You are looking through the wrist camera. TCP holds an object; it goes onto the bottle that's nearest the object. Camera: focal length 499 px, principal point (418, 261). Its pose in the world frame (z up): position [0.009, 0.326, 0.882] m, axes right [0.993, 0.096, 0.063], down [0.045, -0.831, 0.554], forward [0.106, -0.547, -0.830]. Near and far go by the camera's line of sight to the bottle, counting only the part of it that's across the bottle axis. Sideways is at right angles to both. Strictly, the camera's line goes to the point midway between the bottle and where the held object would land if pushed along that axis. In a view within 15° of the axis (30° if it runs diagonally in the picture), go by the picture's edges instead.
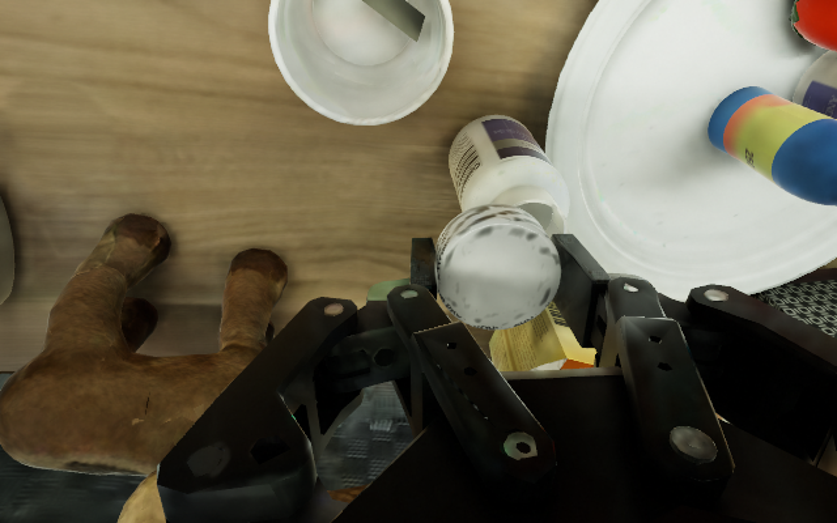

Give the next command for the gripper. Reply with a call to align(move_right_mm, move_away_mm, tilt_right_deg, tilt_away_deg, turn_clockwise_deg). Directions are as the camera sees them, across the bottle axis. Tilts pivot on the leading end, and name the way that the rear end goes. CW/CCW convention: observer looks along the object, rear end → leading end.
align(15.5, 16.6, -1, 9, 0)
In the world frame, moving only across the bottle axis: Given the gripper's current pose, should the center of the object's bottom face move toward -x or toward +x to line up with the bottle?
+x
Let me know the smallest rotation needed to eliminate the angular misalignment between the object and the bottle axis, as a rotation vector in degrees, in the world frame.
[8, 3, 0]
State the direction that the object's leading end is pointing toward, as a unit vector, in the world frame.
[0.06, -0.14, -0.99]
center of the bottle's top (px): (528, 234)
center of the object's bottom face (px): (490, 255)
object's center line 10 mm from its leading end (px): (495, 268)
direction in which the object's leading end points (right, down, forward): [-0.02, -0.43, 0.90]
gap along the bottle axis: 27.2 mm
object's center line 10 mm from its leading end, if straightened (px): (496, 272)
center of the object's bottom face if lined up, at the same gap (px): (547, 274)
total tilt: 9°
